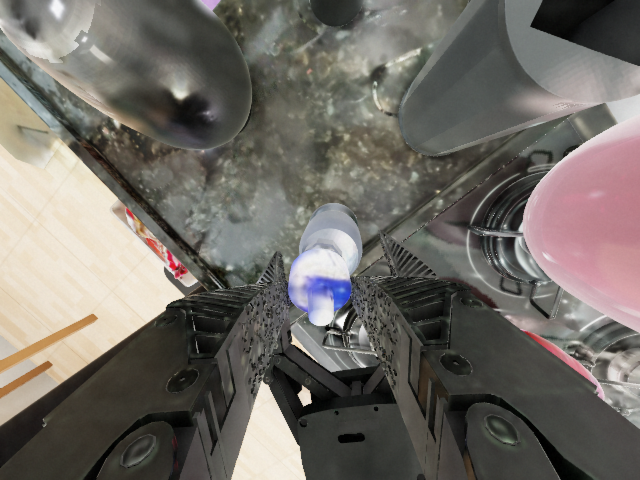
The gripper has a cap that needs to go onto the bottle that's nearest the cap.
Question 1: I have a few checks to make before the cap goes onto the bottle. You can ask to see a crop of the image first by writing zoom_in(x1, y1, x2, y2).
zoom_in(260, 190, 400, 330)
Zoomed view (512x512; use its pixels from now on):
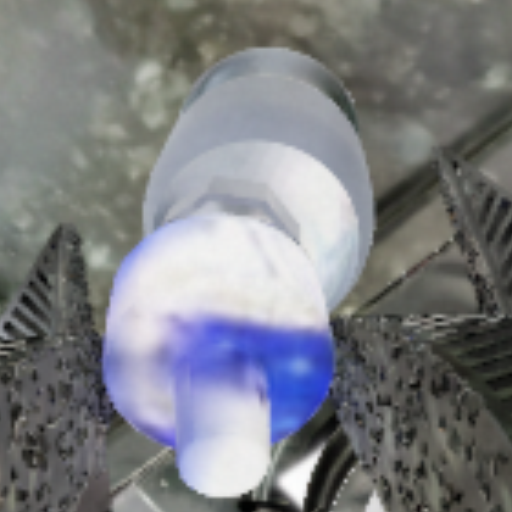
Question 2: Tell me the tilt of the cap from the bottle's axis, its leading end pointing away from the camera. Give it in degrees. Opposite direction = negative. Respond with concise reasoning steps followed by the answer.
If it were straight, the cap would be seen about 22° from end-on
It's seen about 34° from end-on
Its back end leans 34 - 22 = 12° farther from the camera, so its leading end points closer to the camera
=> -12
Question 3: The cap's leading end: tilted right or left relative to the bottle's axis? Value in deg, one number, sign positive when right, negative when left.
-9
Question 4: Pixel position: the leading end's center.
(216, 304)
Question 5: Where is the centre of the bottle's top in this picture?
(227, 264)
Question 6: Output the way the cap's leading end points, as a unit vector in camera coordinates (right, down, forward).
[-0.03, -0.43, 0.90]
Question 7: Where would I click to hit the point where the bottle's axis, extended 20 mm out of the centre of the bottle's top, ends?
(217, 309)
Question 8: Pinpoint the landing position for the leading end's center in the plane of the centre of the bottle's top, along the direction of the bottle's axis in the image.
(225, 265)
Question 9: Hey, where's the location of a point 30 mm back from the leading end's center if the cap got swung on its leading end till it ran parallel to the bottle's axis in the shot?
(193, 407)
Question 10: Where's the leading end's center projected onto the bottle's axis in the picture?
(219, 302)
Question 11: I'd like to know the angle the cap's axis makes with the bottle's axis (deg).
14°
